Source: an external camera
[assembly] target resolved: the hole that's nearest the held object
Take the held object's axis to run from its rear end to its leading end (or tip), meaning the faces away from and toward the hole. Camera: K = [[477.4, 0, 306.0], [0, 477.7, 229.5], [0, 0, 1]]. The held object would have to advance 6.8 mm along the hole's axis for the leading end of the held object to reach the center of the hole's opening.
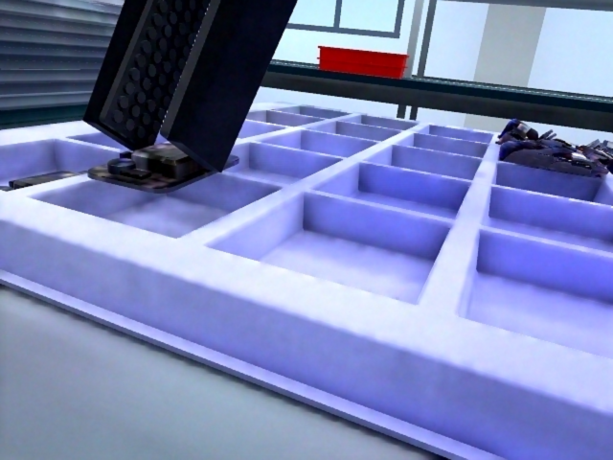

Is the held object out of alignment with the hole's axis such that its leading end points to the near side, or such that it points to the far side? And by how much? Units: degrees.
far side, 2.4 degrees
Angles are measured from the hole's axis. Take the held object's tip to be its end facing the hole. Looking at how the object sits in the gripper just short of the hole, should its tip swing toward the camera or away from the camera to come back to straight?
Its tip should swing 2.4° toward the camera.
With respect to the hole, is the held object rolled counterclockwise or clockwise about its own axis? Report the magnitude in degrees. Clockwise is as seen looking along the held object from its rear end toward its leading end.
counterclockwise, 0.7 degrees
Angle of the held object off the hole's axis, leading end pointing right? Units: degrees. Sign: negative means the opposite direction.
2.0
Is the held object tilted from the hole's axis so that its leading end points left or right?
right
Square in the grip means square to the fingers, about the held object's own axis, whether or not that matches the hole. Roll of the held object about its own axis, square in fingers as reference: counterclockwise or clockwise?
counterclockwise
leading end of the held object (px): [169, 168]
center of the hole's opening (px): [169, 191]
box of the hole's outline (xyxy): [25, 162, 283, 237]
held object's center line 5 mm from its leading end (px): [169, 150]
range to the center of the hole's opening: 14.5 cm
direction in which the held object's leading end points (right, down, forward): [-0.08, 0.92, 0.39]
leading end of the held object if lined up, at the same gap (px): [169, 168]
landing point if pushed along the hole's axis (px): [169, 190]
